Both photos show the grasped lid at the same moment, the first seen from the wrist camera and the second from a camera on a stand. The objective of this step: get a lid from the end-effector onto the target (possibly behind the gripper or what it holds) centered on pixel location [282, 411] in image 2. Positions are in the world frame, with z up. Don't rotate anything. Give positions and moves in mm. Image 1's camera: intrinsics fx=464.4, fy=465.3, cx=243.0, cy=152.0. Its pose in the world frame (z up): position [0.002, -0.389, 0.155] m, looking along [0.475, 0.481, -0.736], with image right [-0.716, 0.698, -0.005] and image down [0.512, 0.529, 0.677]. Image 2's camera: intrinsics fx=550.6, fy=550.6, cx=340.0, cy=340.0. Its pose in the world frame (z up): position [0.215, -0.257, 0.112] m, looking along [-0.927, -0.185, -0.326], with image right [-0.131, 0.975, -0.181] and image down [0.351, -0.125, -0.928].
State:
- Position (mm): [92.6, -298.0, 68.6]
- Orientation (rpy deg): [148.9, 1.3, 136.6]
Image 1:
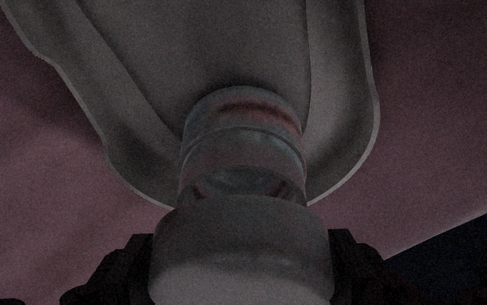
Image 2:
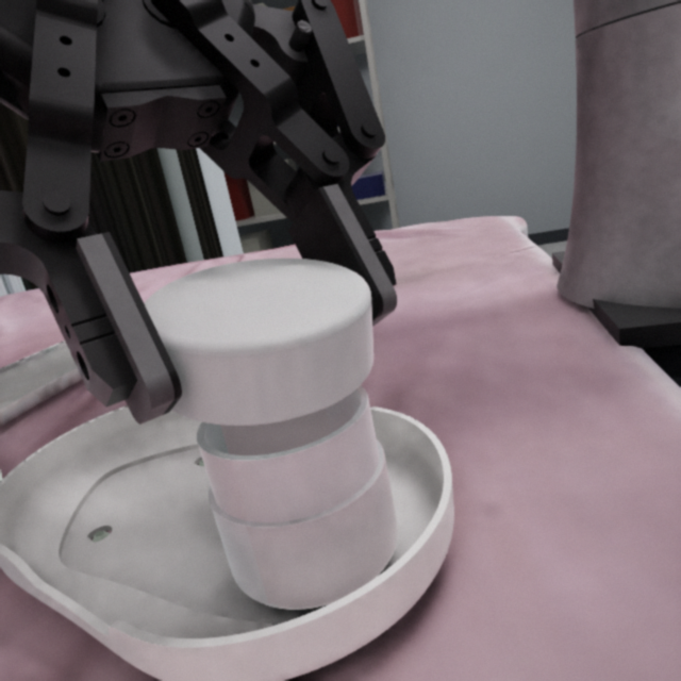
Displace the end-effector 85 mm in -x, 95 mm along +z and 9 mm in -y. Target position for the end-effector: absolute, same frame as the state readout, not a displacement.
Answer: [7.6, -307.0, 163.6]
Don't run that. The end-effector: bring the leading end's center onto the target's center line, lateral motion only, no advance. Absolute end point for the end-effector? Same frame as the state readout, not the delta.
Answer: [94.3, -296.1, 68.6]
